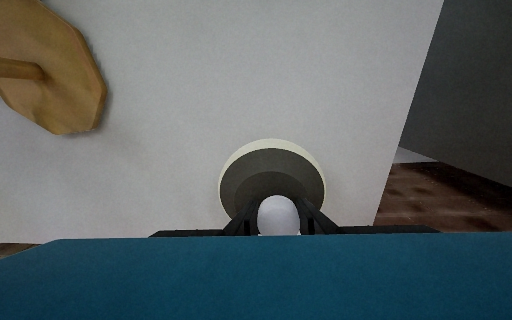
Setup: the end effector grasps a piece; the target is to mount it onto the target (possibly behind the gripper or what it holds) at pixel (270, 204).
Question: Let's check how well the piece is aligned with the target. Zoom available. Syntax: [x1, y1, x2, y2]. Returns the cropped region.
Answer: [200, 100, 350, 250]
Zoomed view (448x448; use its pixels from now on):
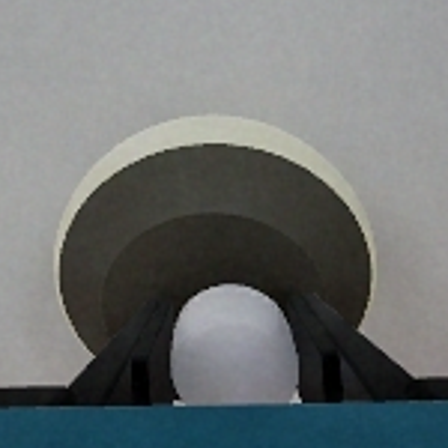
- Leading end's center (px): (231,337)
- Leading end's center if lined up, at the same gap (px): (212,351)
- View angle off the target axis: 38.9 degrees
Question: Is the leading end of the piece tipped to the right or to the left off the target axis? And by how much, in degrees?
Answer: Right, 0.6 degrees
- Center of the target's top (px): (211,313)
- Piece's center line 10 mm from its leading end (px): (233,358)
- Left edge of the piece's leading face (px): (174,338)
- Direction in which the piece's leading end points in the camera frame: [0.10, -0.18, 0.98]
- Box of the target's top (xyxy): [99, 210, 328, 396]
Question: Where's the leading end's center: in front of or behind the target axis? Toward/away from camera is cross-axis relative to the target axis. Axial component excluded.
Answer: In front
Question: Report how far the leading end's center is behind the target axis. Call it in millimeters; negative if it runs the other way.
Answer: -4.9
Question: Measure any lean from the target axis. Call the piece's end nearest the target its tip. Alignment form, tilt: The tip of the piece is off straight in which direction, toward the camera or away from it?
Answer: The tip is off straight by 11.8° away from the camera.
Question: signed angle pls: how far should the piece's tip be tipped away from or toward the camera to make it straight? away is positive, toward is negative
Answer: -11.8°
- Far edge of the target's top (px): (217,397)
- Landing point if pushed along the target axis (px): (228,299)
